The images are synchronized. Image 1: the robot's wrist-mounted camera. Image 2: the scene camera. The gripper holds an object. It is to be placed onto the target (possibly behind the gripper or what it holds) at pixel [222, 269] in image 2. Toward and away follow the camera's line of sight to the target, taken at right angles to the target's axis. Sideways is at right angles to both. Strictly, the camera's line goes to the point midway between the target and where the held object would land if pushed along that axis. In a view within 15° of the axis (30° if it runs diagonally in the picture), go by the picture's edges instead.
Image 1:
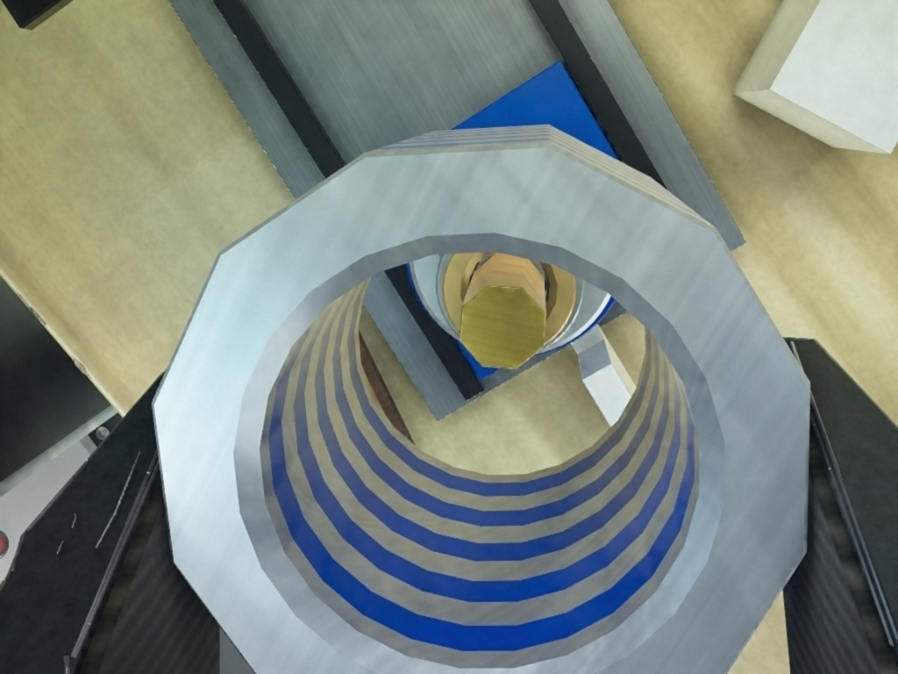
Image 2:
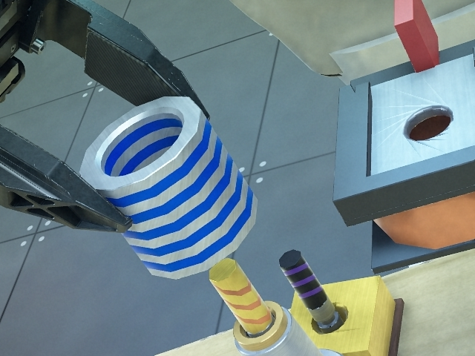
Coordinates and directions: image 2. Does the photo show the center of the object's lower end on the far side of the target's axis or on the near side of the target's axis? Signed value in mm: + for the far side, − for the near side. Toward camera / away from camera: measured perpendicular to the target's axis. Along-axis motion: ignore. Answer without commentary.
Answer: -3.6
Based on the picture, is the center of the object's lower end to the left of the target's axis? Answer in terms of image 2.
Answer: no
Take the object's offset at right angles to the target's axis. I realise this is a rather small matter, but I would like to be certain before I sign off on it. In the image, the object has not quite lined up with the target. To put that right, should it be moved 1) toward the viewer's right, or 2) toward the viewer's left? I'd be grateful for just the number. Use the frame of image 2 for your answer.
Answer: 2
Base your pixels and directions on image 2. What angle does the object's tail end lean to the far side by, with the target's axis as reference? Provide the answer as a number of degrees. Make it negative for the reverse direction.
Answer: 1
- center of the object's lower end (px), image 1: (500, 336)
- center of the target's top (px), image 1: (502, 328)
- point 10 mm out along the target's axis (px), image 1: (500, 344)
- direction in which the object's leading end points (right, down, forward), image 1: [0.09, -0.23, 0.97]
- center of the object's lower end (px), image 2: (199, 230)
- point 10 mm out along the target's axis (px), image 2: (209, 251)
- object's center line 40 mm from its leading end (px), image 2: (144, 149)
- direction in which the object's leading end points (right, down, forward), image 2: [0.45, 0.71, 0.54]
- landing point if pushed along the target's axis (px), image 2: (228, 272)
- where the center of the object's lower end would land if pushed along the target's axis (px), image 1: (506, 299)
